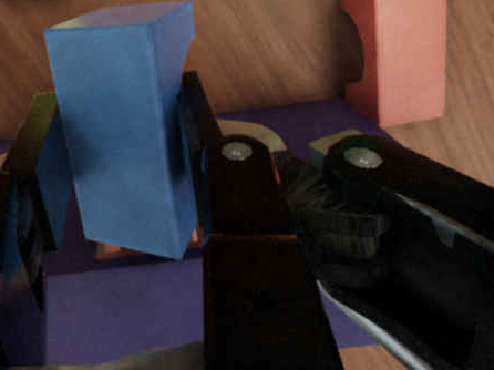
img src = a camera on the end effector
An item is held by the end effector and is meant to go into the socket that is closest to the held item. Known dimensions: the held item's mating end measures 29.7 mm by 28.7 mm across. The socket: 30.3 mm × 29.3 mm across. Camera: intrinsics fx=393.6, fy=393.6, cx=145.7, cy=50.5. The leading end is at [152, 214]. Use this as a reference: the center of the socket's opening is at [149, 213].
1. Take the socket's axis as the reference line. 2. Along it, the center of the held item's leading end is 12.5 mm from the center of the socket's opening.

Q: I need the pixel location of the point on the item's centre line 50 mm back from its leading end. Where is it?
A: [127, 51]
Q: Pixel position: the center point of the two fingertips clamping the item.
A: [122, 110]
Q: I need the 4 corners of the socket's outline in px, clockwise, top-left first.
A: [110, 191], [186, 182], [198, 241], [103, 253]
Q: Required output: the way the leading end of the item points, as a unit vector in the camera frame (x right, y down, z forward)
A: [0.13, 0.96, 0.25]
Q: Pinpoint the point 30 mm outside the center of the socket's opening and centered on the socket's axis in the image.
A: [137, 135]
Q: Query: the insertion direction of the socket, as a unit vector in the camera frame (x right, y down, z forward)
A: [0.13, 0.95, 0.28]
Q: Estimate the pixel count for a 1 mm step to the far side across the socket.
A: 2.0
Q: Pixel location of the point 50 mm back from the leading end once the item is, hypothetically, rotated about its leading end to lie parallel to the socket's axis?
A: [127, 53]
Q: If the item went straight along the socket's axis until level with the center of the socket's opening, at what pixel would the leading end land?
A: [157, 248]
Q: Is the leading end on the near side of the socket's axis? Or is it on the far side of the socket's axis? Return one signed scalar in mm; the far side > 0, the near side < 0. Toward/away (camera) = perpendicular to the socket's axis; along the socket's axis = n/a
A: -16
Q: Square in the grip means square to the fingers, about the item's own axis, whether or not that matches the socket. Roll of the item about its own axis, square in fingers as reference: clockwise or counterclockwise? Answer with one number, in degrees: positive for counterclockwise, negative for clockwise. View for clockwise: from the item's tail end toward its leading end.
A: -26
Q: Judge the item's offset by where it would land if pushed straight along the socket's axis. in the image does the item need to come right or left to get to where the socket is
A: left
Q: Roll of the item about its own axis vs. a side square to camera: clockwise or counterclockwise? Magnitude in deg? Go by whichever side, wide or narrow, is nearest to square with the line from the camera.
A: clockwise, 29°
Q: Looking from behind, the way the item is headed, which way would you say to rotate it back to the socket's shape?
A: Counterclockwise.
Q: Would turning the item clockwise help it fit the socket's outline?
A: No.
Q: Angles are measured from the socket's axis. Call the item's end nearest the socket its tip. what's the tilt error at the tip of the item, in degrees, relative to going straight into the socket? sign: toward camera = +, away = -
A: +2°
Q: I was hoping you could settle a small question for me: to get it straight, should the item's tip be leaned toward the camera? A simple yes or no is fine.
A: No
